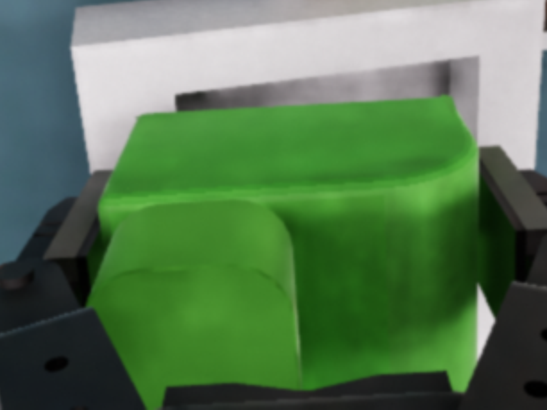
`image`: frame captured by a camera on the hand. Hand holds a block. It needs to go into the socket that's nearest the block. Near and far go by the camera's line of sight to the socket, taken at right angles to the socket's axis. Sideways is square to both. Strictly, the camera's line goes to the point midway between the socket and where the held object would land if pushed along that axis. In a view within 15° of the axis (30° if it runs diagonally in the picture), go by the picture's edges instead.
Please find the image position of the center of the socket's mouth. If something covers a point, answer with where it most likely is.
(337,211)
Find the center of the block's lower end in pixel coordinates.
(302,244)
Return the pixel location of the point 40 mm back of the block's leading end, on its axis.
(309,369)
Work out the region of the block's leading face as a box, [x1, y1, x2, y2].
[135, 93, 452, 378]
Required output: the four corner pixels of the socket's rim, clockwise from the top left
(174,94), (480,55), (471,308), (203,357)
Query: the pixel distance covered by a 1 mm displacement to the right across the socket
4.5
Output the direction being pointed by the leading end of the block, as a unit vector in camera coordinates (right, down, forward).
[0.00, -0.30, 0.96]
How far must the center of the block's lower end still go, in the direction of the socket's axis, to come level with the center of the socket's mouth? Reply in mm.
9.2 mm
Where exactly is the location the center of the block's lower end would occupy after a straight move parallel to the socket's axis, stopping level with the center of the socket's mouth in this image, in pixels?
(292,221)
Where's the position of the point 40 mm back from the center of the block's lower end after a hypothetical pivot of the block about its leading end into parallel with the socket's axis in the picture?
(357,376)
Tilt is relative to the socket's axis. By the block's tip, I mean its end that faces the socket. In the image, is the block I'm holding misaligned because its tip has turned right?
Yes
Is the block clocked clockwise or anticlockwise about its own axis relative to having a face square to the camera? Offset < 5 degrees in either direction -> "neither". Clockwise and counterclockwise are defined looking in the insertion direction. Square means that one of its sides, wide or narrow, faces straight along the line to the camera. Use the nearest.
neither
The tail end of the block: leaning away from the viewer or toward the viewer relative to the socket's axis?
Toward
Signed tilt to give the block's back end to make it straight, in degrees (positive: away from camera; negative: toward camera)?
+7°
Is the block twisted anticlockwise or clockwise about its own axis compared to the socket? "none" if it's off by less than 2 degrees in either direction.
none
